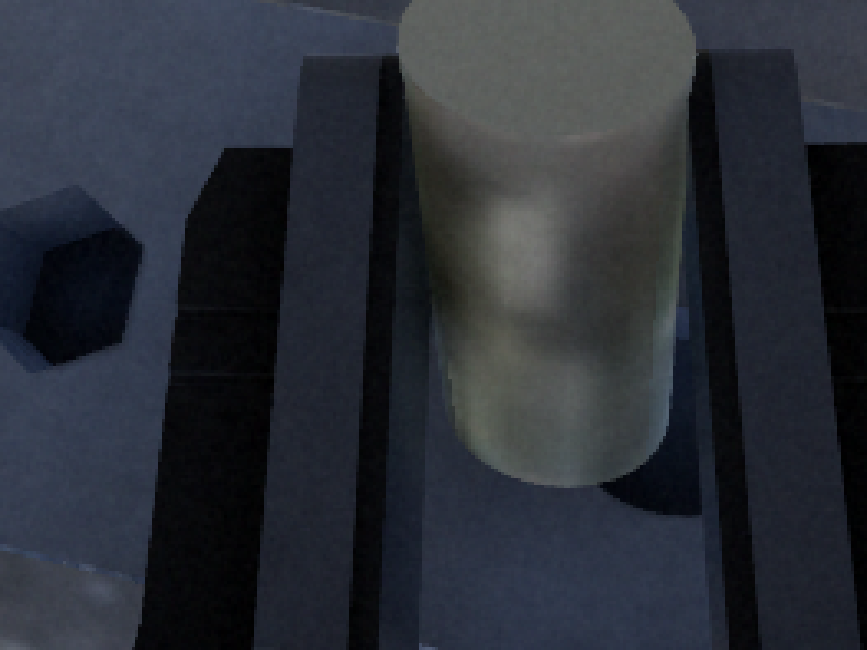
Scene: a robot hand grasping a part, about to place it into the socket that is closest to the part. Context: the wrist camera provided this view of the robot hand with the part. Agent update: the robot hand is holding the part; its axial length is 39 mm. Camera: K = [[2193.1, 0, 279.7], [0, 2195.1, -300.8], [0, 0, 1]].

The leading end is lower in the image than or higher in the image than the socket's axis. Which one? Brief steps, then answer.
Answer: Leading end at [555, 405], socket at [673, 409]
Gap along the axis ≈ 36.2 mm
Pushed straight in, it lands at [558, 439]
Its miss has a component of 29.1 px toward the bottom of the picture
Scale that way ≈ 12.1 px/mm
Offset = 29.1 / 12.1 = 2.4 mm
Final answer: lower
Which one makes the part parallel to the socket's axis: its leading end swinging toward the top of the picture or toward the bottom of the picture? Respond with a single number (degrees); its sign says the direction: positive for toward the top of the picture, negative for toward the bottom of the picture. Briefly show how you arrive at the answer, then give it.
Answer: Leading end at [555, 405]
30 mm back along its center line: [550, 137]
If it were straight, that would be at [551, 363]
The difference has a component of 235.2 px toward the top of the picture
At about 16.65 px/mm, that's 235.2 / 16.65 = 14.1 mm
Its back end leans asin(14.1 / 30) = 28° that way, so its leading end points toward the bottom of the picture
Final answer: +28
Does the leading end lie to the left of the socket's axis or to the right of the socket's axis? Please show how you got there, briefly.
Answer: Leading end at [555, 405], socket at [673, 409]
Gap along the axis ≈ 36.2 mm
Pushed straight in, it lands at [558, 439]
Its miss has a component of 116.7 px to the left
Scale that way ≈ 11.6 px/mm
Offset = 116.7 / 11.6 = 10.1 mm
Final answer: left
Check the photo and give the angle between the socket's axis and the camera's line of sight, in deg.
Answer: 5
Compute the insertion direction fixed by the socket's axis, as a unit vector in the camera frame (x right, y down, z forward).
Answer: [0.12, 0.38, 0.92]
